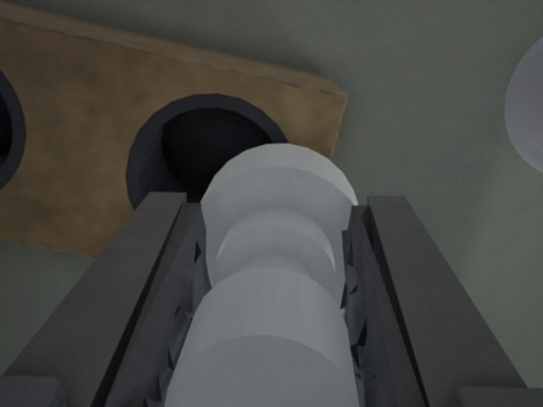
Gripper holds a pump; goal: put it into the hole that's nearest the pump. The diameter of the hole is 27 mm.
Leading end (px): (280, 219)
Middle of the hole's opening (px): (211, 179)
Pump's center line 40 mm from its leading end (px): (263, 365)
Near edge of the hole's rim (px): (211, 107)
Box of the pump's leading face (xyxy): [202, 143, 358, 290]
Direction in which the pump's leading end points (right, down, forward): [0.05, -0.32, 0.94]
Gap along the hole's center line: 18 mm
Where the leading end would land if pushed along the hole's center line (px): (275, 186)
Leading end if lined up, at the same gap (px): (205, 212)

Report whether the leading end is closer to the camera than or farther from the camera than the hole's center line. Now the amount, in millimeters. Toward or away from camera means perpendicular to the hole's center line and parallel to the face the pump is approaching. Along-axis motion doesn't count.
Farther, 1 mm

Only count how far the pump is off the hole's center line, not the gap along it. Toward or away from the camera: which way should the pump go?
Toward the camera

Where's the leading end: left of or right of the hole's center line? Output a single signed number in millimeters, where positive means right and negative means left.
12

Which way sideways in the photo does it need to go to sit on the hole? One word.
left
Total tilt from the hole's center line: 5°
